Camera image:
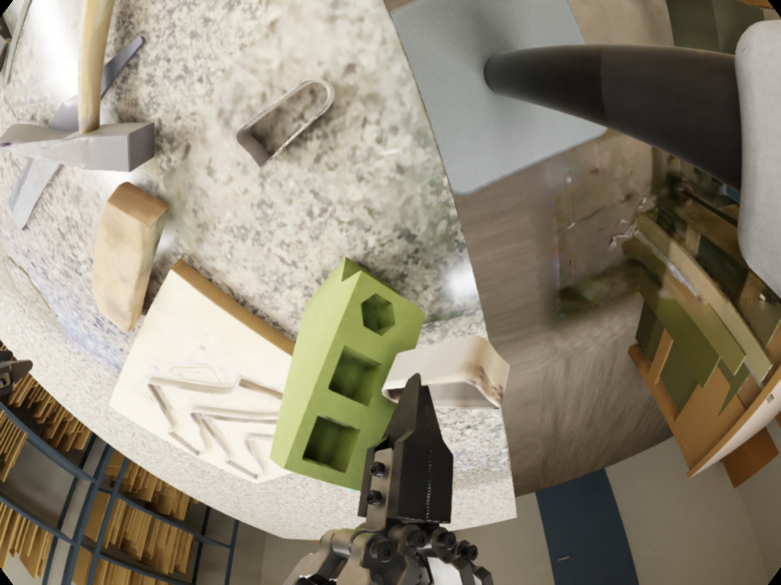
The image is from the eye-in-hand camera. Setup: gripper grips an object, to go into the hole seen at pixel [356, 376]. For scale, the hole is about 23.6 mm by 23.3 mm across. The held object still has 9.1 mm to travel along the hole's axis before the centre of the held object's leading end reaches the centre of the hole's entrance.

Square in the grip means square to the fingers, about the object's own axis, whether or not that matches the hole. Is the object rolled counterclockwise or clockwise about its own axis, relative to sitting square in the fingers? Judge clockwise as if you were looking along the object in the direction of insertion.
Clockwise
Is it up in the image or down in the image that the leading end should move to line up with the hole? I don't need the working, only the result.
Up
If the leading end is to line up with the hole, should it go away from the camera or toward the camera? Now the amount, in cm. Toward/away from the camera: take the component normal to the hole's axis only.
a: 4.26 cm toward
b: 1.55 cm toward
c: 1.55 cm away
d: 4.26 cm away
b
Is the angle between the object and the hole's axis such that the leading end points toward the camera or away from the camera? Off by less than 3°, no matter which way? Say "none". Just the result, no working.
Toward
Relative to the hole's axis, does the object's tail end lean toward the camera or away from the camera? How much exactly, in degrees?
Away, 6.8°
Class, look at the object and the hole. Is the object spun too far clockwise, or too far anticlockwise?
clockwise
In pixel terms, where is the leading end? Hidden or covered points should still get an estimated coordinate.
[393, 380]
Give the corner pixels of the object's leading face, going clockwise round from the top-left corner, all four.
[394, 358], [406, 368], [392, 402], [379, 393]
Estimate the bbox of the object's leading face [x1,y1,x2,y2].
[379, 358, 406, 402]
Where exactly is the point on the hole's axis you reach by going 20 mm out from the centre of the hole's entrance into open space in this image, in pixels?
[378, 374]
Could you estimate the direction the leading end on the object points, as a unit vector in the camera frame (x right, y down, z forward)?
[-0.66, 0.23, 0.72]
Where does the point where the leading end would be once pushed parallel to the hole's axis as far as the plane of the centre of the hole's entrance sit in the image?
[383, 381]
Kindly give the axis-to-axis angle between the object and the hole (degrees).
6.8°
